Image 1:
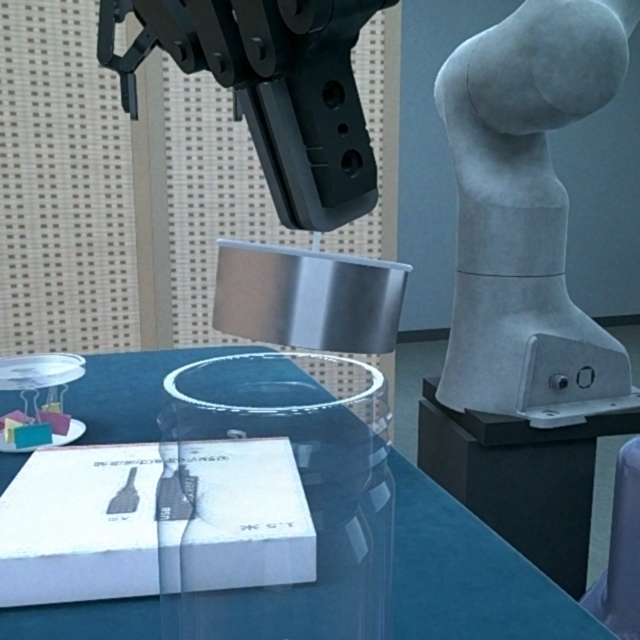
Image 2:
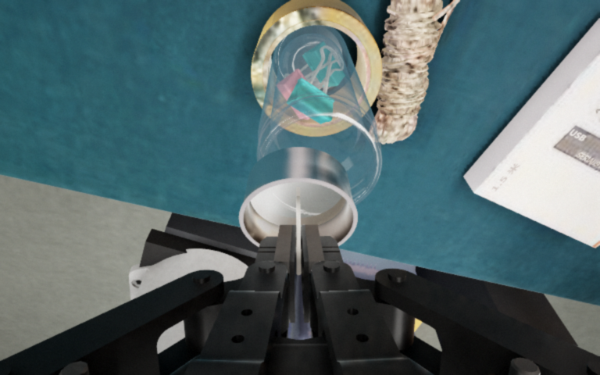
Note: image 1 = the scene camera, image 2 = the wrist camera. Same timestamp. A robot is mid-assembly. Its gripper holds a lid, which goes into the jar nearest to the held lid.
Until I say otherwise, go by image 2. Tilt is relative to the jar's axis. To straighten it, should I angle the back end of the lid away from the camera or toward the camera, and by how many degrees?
Toward the camera, 10 degrees

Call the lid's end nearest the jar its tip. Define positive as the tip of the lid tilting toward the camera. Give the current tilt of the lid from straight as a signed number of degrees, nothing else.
10

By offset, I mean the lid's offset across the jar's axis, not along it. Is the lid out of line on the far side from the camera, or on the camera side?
On the far side from the camera, 1.9 mm.

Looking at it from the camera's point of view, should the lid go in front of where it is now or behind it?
front

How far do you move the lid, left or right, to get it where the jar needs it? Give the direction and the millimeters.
10.7 mm right

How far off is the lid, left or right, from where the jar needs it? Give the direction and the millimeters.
10.7 mm left
